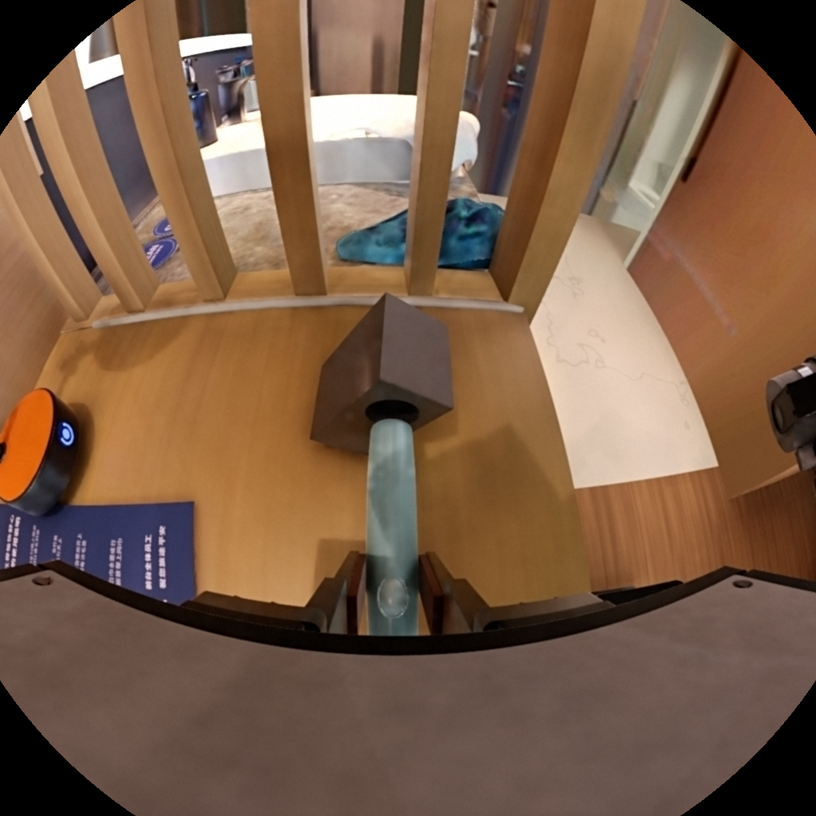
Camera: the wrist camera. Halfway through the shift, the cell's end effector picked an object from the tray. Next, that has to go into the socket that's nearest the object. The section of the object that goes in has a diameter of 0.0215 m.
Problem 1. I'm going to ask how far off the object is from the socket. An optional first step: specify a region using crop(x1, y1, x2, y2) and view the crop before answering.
crop(270, 340, 490, 560)
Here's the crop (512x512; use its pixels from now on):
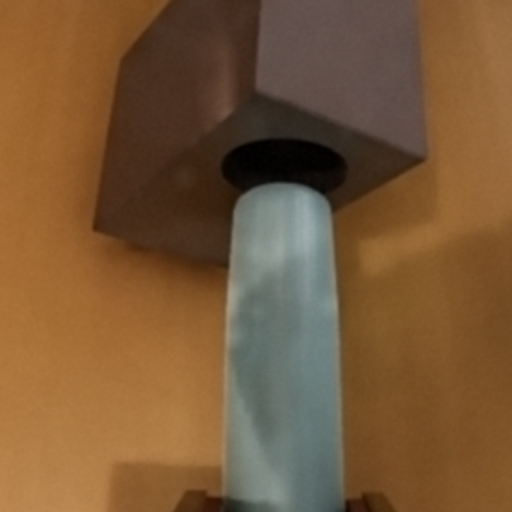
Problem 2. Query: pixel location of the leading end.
(282, 199)
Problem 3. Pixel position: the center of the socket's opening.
(284, 171)
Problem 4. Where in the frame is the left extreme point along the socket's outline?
(220, 168)
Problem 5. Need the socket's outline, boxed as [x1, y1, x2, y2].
[221, 138, 348, 199]
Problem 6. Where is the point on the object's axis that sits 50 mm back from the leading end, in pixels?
(282, 442)
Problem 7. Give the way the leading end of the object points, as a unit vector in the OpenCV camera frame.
[-0.02, -0.87, 0.49]
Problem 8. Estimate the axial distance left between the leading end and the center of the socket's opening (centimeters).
0.50 cm
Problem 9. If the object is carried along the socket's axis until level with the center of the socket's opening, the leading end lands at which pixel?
(283, 178)
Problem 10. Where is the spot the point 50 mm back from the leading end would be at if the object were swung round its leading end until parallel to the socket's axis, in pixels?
(275, 442)
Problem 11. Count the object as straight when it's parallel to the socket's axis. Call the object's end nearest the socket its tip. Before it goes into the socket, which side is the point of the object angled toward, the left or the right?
It's angled toward the left.
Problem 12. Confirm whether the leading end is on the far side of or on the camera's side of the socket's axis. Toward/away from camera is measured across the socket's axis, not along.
far side
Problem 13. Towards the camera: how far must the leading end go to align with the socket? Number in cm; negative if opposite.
0.31
